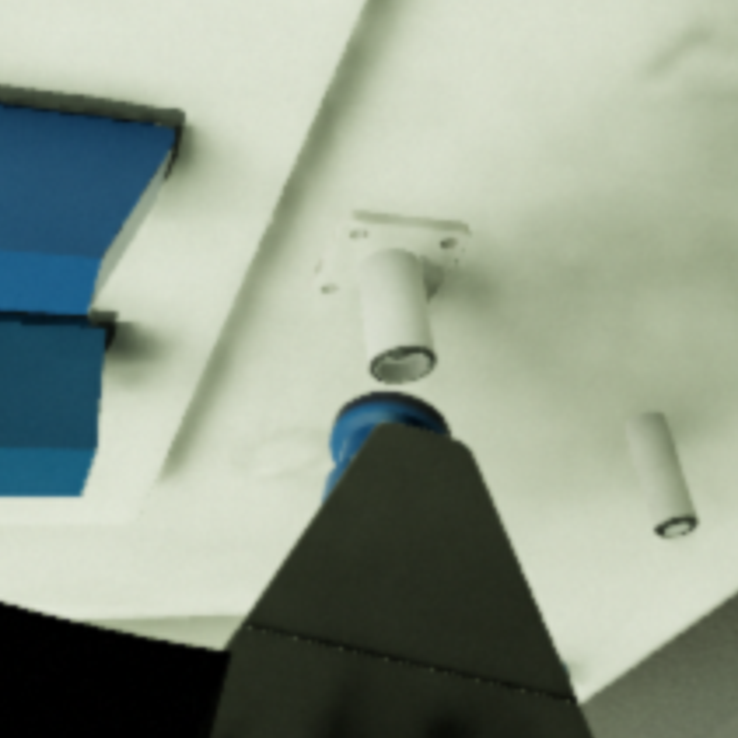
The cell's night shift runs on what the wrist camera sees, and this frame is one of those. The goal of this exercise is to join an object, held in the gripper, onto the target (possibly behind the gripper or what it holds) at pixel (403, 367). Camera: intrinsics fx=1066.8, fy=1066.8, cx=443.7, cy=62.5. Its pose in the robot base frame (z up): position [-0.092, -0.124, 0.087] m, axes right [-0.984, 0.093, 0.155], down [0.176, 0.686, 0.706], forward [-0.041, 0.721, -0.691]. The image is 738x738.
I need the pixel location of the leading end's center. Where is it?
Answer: (392, 432)
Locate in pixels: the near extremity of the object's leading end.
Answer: (390, 387)
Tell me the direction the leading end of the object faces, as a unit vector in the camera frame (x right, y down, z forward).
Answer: [0.08, -0.46, 0.88]
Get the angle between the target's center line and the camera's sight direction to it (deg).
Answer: 61.6°
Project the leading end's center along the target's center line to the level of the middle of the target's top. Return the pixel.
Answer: (385, 381)
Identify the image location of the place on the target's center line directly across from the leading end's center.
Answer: (410, 419)
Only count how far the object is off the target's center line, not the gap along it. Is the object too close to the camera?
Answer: No.
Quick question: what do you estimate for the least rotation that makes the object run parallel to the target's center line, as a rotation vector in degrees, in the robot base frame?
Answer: [-19, -12, 0]
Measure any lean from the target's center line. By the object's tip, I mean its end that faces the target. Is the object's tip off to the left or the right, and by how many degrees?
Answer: The right, 12.5°
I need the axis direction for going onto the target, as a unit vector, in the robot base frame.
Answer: [0.00, 0.00, -1.00]
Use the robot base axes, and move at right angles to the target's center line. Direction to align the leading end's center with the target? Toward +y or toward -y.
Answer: -y
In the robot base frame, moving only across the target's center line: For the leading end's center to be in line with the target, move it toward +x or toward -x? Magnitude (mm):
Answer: -x, 2.5 mm
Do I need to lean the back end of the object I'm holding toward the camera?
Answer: No.
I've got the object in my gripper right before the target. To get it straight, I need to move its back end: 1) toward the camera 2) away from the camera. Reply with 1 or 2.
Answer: 2
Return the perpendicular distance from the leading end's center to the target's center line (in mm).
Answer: 3.5 mm
